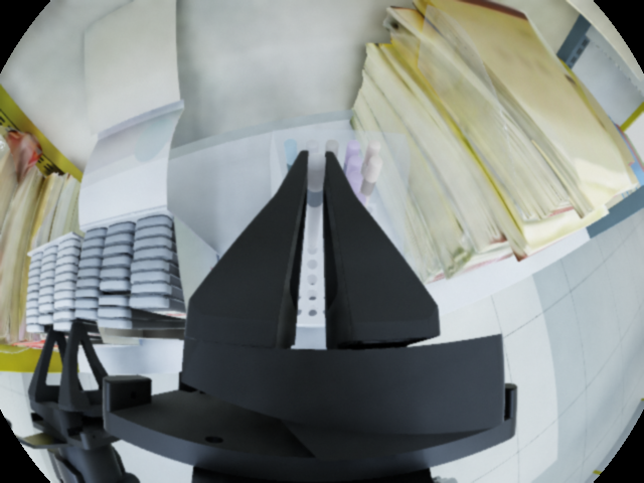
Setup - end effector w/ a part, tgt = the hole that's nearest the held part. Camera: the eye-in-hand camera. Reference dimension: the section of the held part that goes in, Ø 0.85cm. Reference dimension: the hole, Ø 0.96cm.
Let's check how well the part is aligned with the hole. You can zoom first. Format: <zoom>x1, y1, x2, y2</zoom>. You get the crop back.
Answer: <zoom>260, 190, 370, 300</zoom>
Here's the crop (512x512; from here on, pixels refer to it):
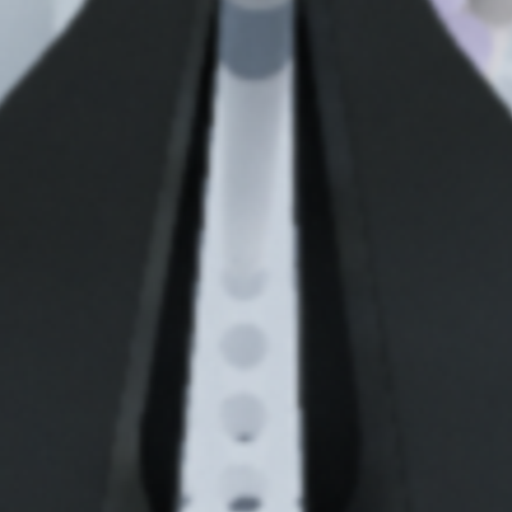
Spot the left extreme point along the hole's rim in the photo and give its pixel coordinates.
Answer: [219, 278]
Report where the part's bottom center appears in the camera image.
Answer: [243, 257]
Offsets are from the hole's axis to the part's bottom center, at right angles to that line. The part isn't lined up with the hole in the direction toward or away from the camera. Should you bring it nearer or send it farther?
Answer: Nearer
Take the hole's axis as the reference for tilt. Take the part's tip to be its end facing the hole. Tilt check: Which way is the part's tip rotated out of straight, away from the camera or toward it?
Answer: The tip is rotated 6° away from the camera.
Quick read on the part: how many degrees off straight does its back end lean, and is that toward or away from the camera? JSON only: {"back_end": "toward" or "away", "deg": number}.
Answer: {"back_end": "toward", "deg": 6}
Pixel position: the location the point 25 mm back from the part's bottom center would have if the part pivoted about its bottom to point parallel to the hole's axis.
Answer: [240, 208]
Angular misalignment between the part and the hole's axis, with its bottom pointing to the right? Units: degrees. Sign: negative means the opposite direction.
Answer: -1
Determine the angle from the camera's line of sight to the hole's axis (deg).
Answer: 19
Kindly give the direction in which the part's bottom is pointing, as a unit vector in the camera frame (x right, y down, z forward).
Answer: [-0.05, 0.26, 0.97]
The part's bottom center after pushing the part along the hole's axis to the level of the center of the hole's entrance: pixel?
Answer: [243, 263]
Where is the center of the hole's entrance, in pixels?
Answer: [244, 277]
